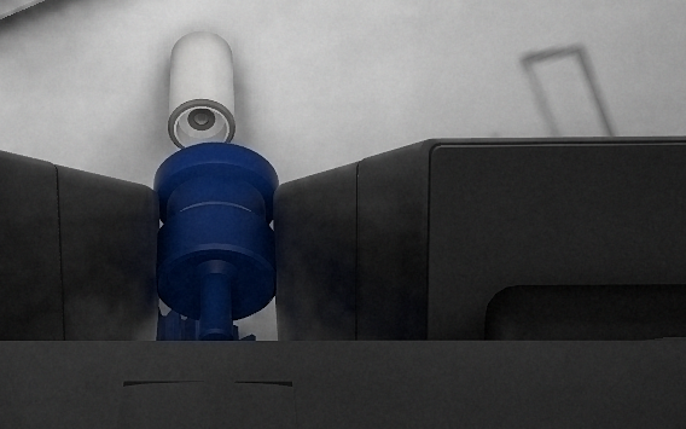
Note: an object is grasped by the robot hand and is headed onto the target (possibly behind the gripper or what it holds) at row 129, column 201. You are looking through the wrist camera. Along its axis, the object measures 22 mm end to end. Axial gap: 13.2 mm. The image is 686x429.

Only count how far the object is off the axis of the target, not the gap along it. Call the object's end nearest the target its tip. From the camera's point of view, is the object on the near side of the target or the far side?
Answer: The near side.
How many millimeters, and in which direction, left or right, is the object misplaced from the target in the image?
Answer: 1.7 mm, right
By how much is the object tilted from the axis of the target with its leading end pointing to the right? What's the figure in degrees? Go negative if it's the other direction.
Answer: +1
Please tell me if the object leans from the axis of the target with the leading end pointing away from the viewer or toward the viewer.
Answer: Toward
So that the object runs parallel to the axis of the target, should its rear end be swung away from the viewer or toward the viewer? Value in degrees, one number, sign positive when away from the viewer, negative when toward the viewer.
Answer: -10
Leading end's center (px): (216, 183)
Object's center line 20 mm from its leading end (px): (215, 323)
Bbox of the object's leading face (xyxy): [153, 139, 278, 224]
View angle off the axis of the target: 35 degrees
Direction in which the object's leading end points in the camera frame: [0.04, -0.67, 0.74]
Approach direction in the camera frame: [0.04, -0.53, 0.85]
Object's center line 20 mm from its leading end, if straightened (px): (217, 300)
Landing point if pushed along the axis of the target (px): (215, 118)
